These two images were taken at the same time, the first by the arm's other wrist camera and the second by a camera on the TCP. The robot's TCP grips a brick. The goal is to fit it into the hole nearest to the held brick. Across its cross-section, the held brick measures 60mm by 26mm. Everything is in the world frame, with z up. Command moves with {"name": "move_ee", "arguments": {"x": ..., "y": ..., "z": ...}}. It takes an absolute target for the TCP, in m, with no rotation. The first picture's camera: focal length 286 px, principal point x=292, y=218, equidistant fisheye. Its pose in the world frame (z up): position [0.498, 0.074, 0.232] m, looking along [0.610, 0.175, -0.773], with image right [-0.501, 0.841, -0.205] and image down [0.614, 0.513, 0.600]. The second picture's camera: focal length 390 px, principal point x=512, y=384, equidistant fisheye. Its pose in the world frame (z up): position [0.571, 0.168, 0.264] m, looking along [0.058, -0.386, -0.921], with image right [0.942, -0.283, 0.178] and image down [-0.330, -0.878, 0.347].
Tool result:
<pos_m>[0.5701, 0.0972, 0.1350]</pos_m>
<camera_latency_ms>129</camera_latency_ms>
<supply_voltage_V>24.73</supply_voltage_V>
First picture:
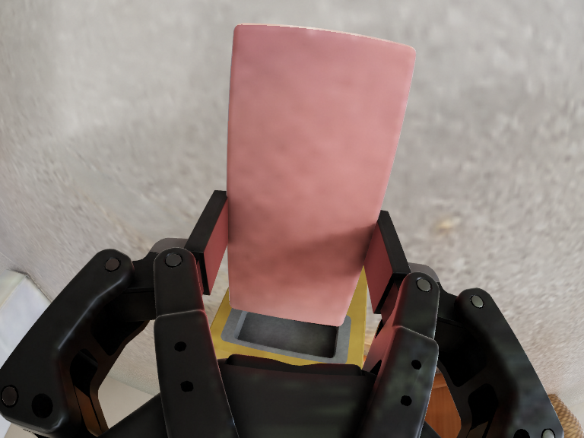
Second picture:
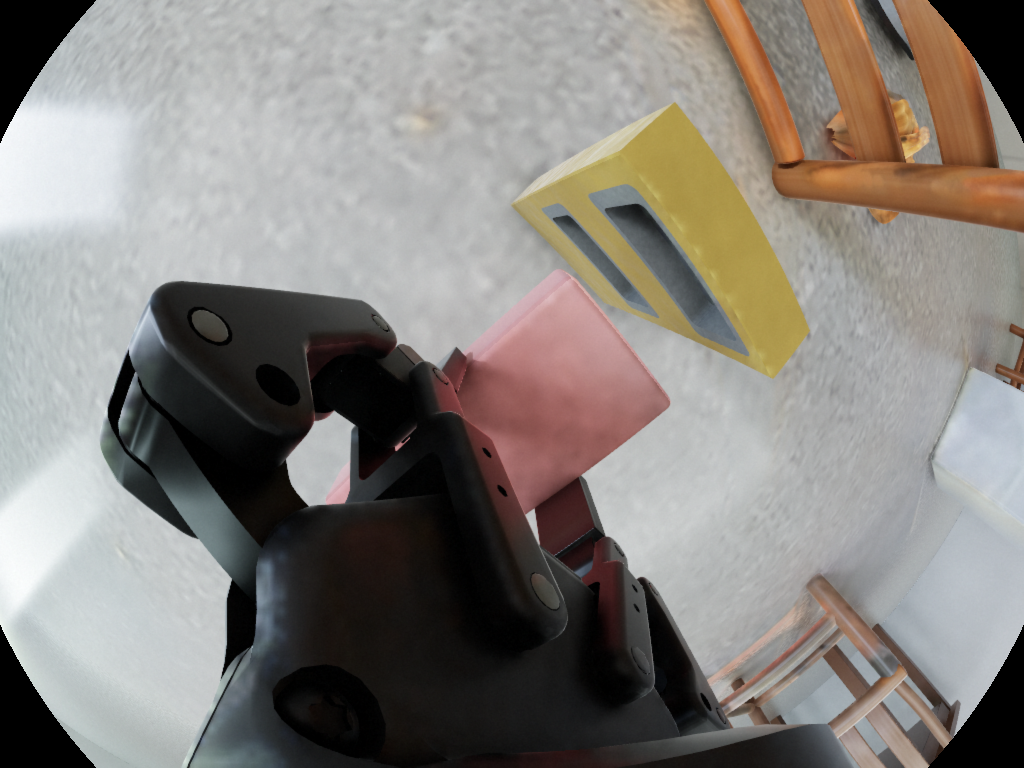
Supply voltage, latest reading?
24.73 V
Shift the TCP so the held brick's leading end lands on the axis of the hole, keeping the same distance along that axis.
{"name": "move_ee", "arguments": {"x": 0.5701, "y": 0.0972, "z": 0.1343}}
